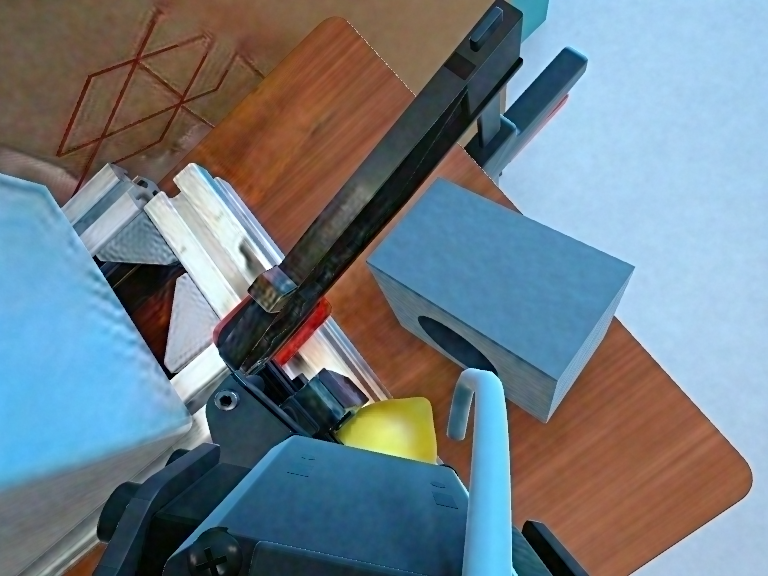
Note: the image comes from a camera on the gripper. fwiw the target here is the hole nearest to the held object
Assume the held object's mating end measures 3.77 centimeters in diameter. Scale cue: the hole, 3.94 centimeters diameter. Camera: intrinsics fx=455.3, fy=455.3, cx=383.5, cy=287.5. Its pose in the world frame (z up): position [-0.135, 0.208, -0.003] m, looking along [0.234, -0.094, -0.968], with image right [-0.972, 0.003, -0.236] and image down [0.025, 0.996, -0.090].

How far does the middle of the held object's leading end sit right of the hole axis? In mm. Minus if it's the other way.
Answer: 3.0
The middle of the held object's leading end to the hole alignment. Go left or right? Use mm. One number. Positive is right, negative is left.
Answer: -3.0
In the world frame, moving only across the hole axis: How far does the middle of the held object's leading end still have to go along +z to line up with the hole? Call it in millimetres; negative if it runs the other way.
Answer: -4.5
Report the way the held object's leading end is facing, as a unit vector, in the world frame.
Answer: [-0.58, -0.75, -0.30]
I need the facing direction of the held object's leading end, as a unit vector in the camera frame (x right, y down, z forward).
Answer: [0.64, -0.74, 0.22]
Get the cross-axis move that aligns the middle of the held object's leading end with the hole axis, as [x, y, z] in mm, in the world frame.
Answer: [3.4, -0.8, -4.5]
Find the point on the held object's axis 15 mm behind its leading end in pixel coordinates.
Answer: (402, 431)
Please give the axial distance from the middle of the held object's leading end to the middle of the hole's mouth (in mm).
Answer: 24.1
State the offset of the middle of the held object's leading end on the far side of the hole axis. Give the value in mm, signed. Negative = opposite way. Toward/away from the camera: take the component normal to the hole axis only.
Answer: -4.9
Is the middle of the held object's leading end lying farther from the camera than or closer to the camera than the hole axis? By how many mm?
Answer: 4.9 mm closer
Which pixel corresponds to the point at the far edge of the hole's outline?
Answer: (451, 355)
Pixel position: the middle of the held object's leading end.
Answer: (427, 399)
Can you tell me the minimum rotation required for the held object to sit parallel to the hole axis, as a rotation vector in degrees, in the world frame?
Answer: [0, 0, 1]
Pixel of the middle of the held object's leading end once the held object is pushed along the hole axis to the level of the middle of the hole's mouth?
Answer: (464, 350)
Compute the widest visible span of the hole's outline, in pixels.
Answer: 100
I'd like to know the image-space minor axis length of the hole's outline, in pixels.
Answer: 21
